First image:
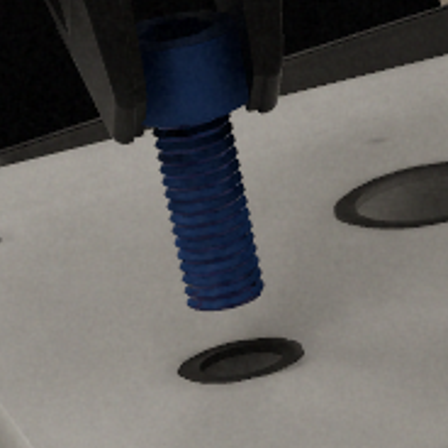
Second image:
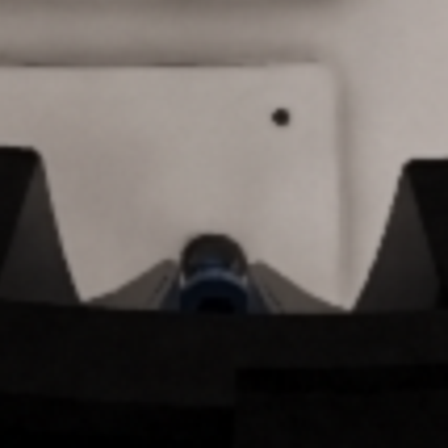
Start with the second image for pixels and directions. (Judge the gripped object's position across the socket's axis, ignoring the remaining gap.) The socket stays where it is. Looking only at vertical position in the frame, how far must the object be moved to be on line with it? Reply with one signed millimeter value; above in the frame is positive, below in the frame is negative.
+1.7 mm

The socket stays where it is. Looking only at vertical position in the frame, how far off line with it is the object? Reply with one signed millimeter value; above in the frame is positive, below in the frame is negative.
-1.7 mm
